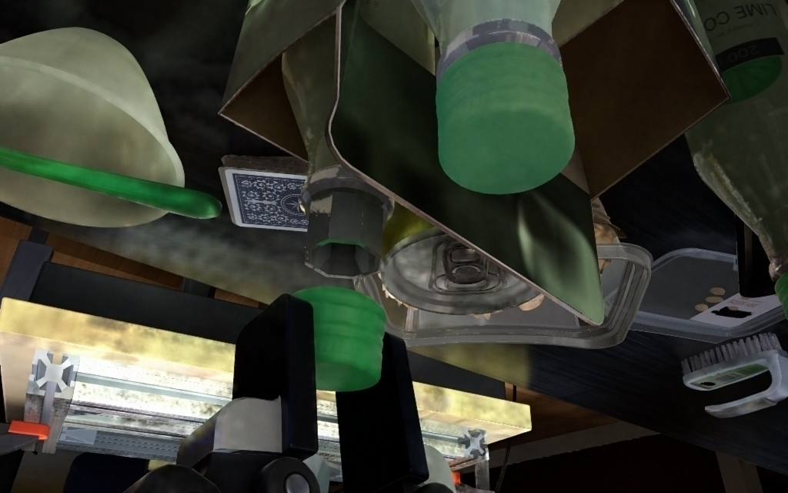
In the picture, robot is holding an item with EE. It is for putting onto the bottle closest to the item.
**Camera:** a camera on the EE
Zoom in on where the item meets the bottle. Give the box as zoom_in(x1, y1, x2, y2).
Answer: zoom_in(190, 180, 430, 420)
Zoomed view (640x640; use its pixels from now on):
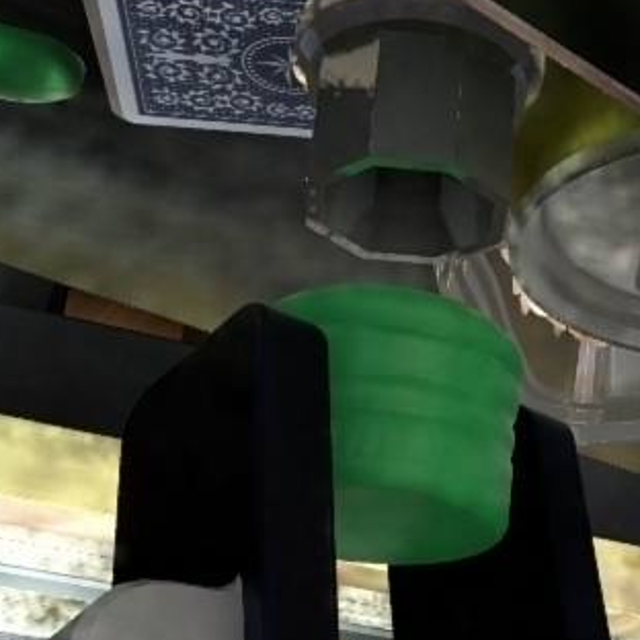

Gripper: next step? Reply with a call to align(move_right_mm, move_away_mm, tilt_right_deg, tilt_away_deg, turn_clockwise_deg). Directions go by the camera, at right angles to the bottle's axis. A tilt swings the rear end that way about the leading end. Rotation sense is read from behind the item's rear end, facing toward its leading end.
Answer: align(0.8, -2.3, 2, -2, 0)
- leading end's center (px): (386, 337)
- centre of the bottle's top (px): (406, 213)
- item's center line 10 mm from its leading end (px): (373, 439)
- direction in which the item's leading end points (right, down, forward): [0.07, -0.87, 0.50]

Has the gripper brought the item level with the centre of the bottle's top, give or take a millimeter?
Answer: no
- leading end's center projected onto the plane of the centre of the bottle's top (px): (396, 225)
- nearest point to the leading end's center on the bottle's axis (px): (396, 326)
